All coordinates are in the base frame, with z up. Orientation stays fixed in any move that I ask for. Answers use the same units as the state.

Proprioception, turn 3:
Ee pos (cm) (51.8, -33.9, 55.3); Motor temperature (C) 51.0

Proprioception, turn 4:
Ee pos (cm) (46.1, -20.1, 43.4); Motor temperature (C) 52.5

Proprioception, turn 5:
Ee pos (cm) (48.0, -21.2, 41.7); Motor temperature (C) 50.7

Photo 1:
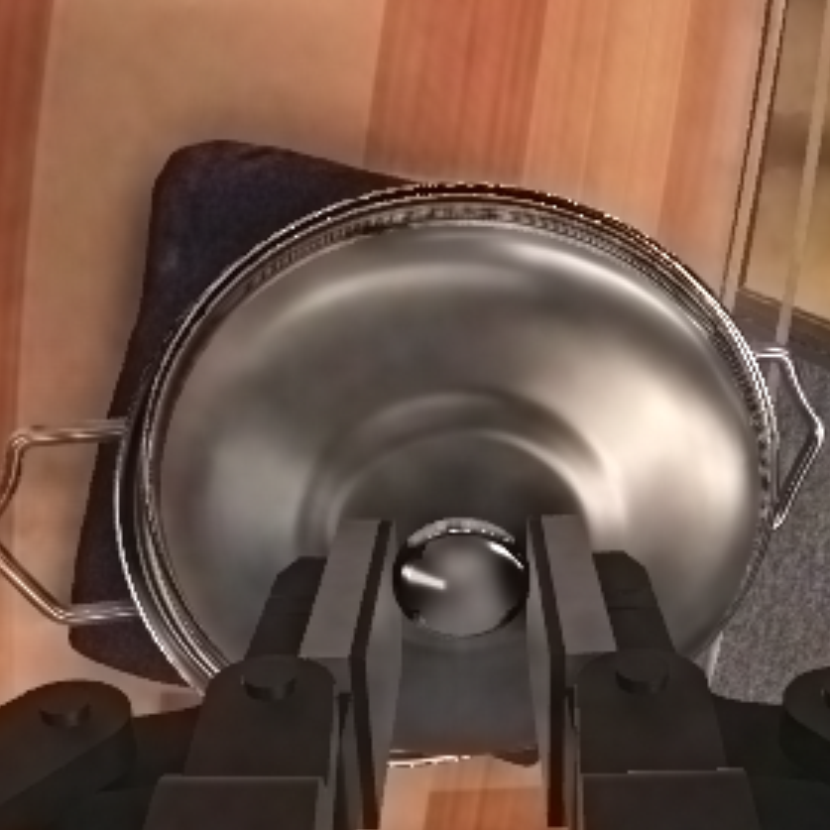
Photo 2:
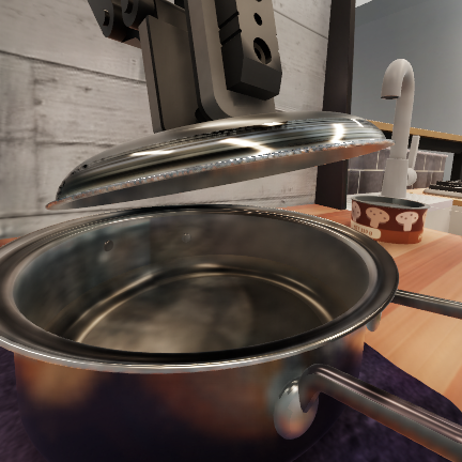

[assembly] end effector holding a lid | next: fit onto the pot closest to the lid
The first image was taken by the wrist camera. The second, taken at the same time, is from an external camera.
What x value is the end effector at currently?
48.0 cm
